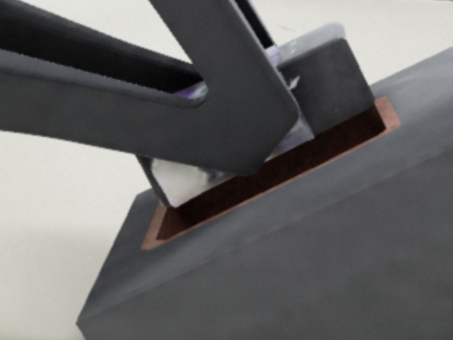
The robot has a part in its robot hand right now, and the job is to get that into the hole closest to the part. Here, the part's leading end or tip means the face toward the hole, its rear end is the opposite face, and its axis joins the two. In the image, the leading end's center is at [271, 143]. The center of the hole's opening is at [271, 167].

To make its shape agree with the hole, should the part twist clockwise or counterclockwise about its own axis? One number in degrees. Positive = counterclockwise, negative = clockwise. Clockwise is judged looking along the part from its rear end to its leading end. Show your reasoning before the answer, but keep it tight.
Across its leading end, its midline runs from [169, 192] to [372, 94]
Matched to the hole, that would run from [170, 191] to [373, 95]
So it's rolled about 1° counterclockwise
=> -1
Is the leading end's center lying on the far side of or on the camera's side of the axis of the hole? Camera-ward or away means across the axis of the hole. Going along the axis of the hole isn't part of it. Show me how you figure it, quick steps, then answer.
Leading end at [271, 143], hole at [271, 167]
Gap along the axis ≈ 1.8 mm
Pushed straight in, it lands at [275, 152]
Its miss has a component of 12.0 px away from the camera
Scale that way ≈ 1.83 px/mm
Offset = 12.0 / 1.83 = 6.6 mm
=> far side
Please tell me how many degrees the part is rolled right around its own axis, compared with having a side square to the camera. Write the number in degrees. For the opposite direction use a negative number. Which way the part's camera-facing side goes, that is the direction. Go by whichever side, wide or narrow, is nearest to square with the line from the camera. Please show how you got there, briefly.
Across its leading end, its midline runs from [169, 192] to [372, 94]
Square to the camera, that would run from [168, 198] to [369, 91]
So it's rolled about 8° left
=> -8
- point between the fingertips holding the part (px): [276, 126]
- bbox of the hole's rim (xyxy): [155, 104, 386, 239]
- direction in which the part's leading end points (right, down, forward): [0.42, 0.88, 0.21]
